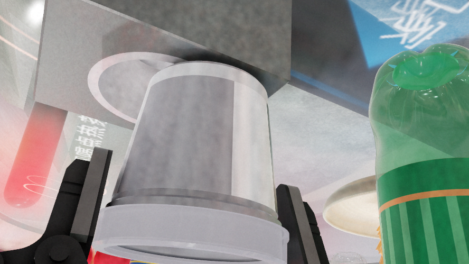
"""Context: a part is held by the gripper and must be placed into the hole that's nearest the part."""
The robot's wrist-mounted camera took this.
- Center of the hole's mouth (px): [161, 98]
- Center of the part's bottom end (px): [208, 92]
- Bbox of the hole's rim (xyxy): [98, 59, 223, 127]
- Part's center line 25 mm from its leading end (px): [202, 145]
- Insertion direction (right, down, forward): [0.11, -0.86, 0.49]
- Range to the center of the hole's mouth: 18.6 cm
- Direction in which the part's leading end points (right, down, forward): [0.09, -0.89, 0.45]
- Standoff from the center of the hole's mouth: 3.6 mm
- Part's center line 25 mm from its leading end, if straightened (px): [200, 144]
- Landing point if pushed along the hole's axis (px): [209, 86]
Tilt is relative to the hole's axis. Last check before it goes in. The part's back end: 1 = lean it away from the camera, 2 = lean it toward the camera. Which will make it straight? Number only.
2
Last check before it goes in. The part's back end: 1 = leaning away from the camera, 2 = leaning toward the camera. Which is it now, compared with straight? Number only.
1
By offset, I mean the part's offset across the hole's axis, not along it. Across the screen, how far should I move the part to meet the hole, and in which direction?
20.6 mm to the left
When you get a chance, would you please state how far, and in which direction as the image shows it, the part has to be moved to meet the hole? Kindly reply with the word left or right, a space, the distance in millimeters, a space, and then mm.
left 20.6 mm
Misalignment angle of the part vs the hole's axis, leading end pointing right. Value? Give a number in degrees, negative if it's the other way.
-2
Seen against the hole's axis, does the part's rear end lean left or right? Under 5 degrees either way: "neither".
neither
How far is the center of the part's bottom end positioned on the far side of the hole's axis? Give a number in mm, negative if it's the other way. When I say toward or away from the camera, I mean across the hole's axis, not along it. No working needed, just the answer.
-18.1
